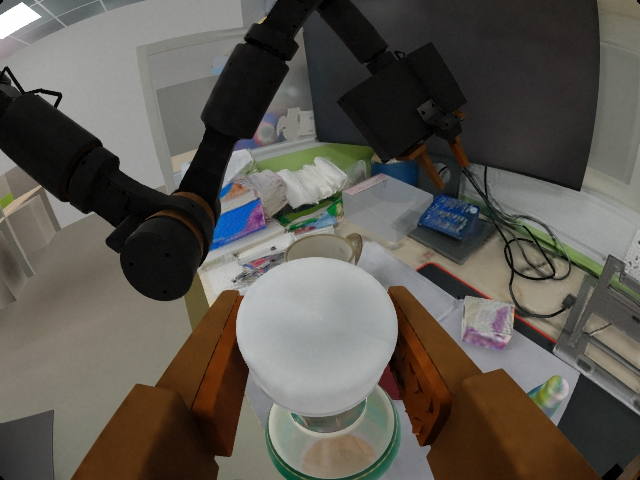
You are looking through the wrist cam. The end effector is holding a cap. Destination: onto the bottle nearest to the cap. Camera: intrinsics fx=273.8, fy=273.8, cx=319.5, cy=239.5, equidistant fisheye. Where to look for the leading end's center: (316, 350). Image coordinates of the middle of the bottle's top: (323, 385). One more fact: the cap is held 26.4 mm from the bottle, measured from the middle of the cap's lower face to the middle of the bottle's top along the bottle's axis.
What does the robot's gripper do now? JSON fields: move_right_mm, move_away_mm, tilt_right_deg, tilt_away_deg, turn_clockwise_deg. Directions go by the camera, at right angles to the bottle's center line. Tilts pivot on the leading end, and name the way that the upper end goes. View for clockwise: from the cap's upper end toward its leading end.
{"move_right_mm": 0.3, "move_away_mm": 4.4, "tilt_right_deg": -4, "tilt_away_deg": 12, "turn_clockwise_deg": 0}
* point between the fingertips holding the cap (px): (314, 315)
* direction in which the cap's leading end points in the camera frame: [-0.02, 0.72, 0.69]
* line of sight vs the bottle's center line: 27°
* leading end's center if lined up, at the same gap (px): (315, 335)
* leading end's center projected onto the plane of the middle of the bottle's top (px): (325, 397)
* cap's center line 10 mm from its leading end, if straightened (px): (311, 322)
